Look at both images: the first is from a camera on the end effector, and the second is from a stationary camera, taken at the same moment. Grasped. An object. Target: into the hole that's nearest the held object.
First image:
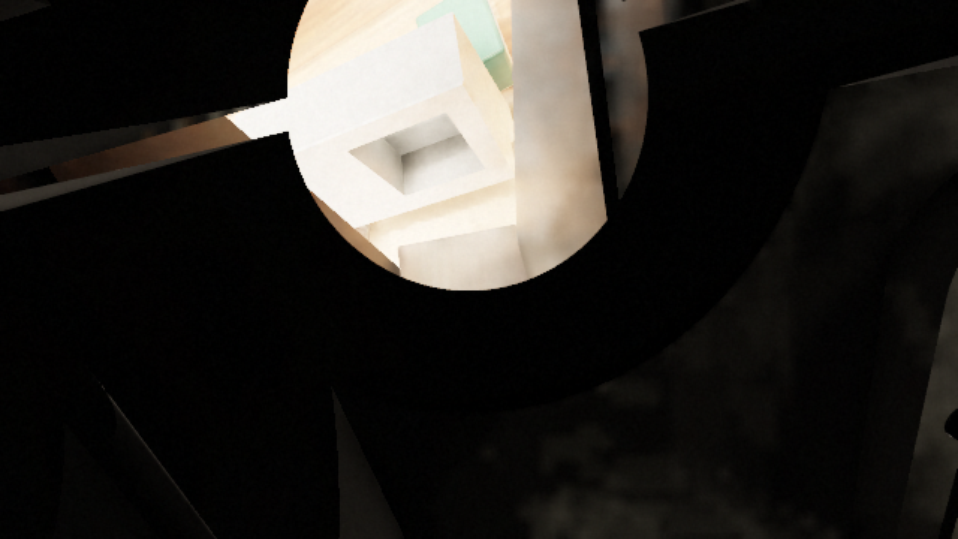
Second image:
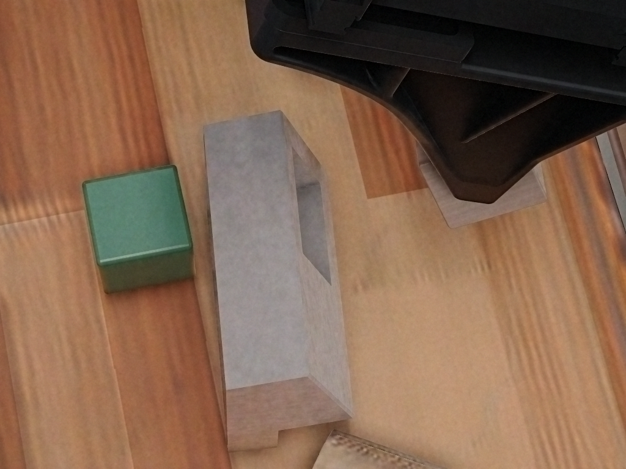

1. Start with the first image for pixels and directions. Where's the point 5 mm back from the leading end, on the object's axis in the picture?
x=463, y=273
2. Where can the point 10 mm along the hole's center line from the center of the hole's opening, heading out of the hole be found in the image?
x=425, y=188
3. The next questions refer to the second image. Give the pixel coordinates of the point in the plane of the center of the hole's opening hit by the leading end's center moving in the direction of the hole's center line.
x=306, y=183
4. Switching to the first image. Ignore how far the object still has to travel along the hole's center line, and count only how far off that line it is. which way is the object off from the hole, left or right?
right
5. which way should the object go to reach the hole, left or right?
left
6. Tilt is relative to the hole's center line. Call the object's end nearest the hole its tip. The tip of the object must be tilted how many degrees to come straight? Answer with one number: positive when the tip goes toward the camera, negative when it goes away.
+5°
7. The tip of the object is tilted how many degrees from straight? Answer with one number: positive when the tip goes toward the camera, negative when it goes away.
-5°
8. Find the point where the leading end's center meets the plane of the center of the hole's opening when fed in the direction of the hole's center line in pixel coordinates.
x=445, y=147
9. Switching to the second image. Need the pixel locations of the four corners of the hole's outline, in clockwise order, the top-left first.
x=291, y=145, x=320, y=183, x=331, y=286, x=302, y=253
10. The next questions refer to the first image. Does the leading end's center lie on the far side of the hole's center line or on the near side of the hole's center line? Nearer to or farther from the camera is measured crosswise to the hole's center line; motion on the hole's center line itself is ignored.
near side
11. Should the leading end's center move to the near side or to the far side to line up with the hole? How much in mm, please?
5.9 mm to the far side
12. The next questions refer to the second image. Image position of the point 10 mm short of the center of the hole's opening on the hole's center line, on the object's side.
x=345, y=210
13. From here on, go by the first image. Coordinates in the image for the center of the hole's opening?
x=422, y=160
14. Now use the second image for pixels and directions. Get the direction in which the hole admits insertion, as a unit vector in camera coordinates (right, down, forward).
[-0.96, 0.18, 0.21]
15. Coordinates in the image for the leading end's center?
x=428, y=160
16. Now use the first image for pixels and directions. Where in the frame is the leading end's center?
x=460, y=257
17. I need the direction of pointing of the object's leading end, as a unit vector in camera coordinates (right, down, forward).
[-0.20, -0.91, 0.37]
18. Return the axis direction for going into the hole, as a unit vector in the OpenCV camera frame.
[-0.14, -0.95, 0.29]
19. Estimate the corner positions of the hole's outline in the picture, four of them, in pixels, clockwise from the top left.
x=346, y=151, x=446, y=112, x=486, y=169, x=404, y=195
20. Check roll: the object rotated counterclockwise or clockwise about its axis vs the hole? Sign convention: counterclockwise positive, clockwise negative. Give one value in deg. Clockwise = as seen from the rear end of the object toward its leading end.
-21
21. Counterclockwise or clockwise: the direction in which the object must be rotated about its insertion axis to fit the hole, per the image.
counterclockwise
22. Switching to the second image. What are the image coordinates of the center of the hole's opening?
x=311, y=217
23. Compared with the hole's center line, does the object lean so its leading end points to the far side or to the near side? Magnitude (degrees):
1° to the far side
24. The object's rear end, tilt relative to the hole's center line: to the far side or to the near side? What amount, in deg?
1° to the near side
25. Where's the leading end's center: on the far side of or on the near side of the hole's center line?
far side
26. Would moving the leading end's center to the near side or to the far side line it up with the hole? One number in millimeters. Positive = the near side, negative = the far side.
1.3
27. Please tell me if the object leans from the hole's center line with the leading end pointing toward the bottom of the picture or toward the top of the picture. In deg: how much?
6° down
